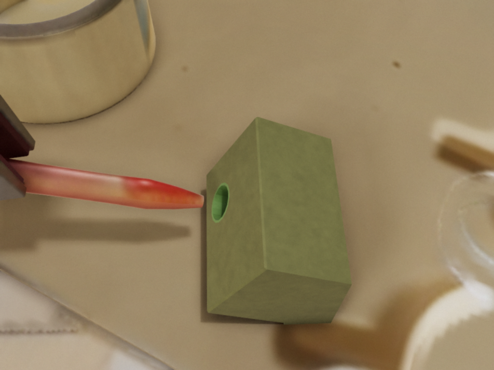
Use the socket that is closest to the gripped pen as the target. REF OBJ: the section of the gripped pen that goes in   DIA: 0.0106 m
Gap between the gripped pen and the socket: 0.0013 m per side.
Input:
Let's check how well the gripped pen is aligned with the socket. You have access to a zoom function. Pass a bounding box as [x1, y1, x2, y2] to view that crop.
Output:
[110, 100, 280, 270]
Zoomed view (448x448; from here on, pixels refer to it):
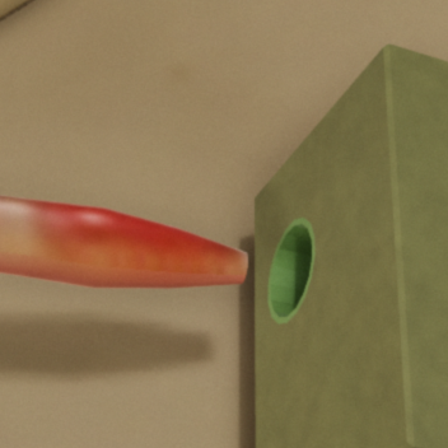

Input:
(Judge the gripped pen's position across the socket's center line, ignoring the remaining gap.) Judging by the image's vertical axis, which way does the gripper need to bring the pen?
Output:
Up

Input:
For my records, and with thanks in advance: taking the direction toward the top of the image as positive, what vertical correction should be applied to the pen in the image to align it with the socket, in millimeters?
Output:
+1 mm

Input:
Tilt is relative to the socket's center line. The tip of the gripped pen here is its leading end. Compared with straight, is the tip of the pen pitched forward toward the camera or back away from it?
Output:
The tip is pitched forward toward the camera.

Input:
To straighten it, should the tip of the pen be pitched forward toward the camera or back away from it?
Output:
The tip should be pitched back away from the camera.

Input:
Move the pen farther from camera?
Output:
Yes

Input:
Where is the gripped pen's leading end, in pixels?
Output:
[243, 268]

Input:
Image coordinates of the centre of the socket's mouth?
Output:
[290, 270]

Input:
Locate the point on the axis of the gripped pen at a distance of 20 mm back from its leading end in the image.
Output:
[96, 247]

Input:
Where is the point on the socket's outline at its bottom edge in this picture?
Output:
[280, 317]

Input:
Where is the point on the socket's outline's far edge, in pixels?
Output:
[273, 266]

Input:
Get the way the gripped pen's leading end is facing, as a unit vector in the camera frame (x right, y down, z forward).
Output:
[0.94, 0.14, 0.31]

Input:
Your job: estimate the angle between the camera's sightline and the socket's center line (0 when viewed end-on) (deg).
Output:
67

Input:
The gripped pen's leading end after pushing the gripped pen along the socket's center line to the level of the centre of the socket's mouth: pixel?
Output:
[296, 279]

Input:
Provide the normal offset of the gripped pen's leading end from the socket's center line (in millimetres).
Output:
3
